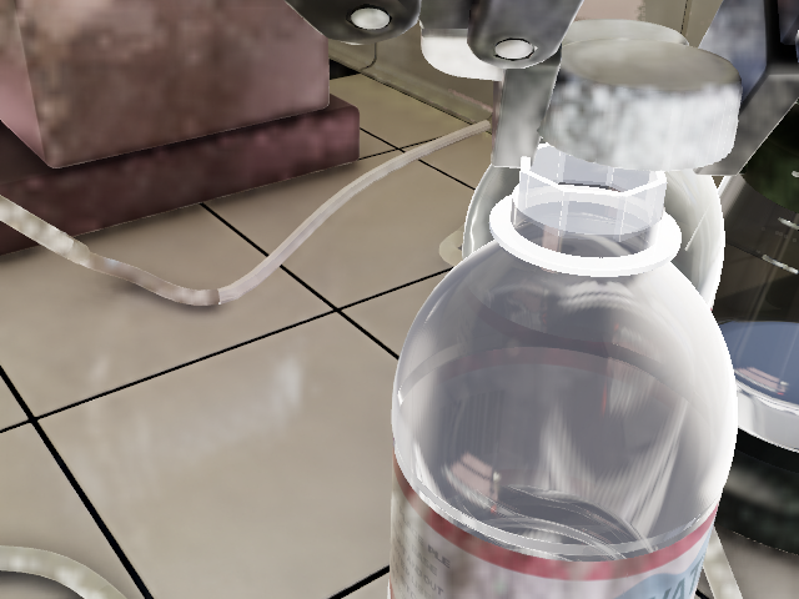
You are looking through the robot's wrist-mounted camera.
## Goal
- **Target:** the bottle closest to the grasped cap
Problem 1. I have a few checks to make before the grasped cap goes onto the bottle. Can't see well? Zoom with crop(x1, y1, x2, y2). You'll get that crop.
crop(439, 0, 799, 360)
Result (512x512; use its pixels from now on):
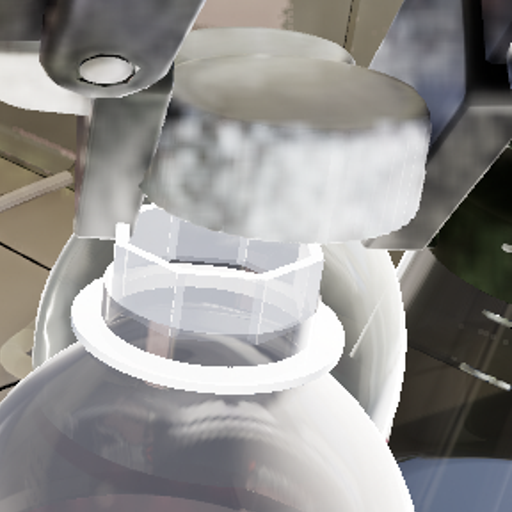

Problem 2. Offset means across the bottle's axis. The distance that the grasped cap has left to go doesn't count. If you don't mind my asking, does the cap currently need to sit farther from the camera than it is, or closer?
farther

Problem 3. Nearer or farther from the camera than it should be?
nearer

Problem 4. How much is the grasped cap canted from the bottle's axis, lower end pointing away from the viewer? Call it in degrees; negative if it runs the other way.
0

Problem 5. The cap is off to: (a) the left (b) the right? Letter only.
b

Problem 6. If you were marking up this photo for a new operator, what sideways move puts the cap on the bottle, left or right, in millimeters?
Left, 5.5 mm
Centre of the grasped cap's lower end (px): x=274, y=191
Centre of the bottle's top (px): x=217, y=234
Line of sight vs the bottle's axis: 68°
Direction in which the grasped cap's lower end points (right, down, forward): [-0.02, 0.86, 0.51]
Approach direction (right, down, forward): [-0.02, 0.85, 0.52]
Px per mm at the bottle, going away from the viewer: 3.4
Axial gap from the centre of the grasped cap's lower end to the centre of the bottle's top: 6.9 mm
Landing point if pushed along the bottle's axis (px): x=265, y=249
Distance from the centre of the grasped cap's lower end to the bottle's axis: 6.2 mm
